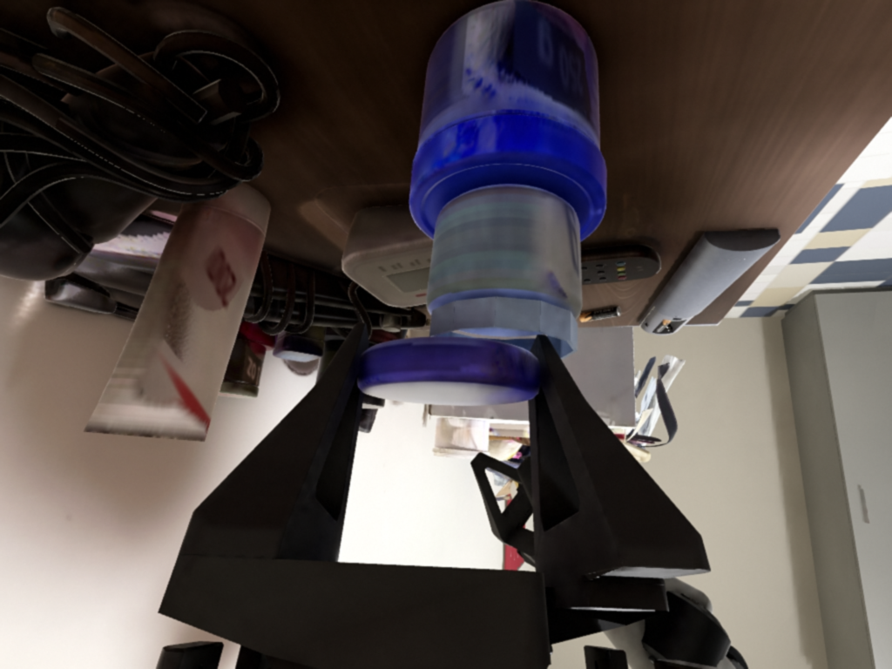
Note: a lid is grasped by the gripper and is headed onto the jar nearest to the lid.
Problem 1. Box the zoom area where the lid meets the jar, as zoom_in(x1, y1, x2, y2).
zoom_in(260, 130, 670, 540)
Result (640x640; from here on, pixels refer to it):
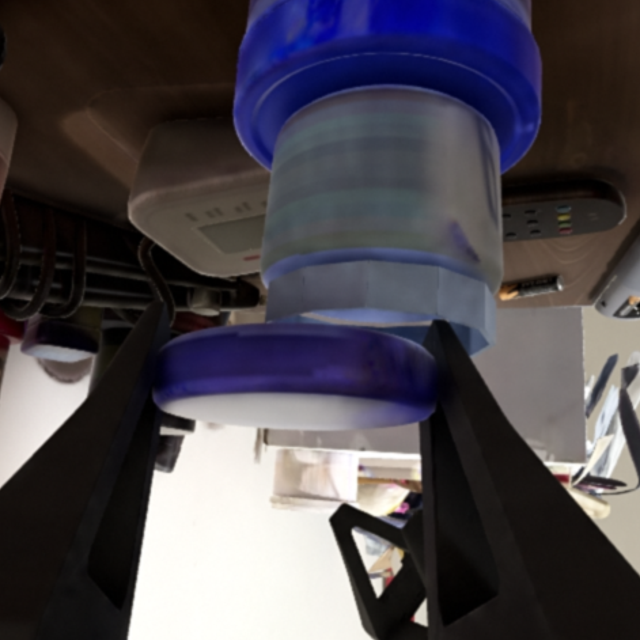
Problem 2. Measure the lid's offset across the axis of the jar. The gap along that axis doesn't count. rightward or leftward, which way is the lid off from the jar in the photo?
leftward
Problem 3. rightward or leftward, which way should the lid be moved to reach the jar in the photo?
rightward
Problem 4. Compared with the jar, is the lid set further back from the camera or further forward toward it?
Further forward
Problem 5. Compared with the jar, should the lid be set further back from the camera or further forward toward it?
Further back
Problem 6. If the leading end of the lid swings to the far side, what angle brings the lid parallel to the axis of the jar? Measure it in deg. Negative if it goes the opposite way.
-1
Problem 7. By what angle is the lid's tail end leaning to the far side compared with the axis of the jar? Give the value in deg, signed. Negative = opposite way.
-1
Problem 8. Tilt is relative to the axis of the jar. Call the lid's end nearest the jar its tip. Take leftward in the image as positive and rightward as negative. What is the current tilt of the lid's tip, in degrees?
2°
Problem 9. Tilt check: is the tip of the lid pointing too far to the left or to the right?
left
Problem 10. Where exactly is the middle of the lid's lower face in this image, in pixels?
x=298, y=355
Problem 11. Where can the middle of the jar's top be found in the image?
x=375, y=340
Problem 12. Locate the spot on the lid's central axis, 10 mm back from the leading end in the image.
x=296, y=400
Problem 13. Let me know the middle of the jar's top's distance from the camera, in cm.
15.2 cm
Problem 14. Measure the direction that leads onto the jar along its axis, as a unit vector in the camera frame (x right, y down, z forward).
[0.08, -0.96, 0.26]
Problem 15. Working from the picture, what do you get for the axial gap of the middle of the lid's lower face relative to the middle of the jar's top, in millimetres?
7 mm
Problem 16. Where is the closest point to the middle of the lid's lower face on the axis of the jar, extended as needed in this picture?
x=373, y=368
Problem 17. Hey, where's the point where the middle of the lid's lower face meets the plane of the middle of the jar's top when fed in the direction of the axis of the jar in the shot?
x=300, y=325
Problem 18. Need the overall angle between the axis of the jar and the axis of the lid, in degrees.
2°
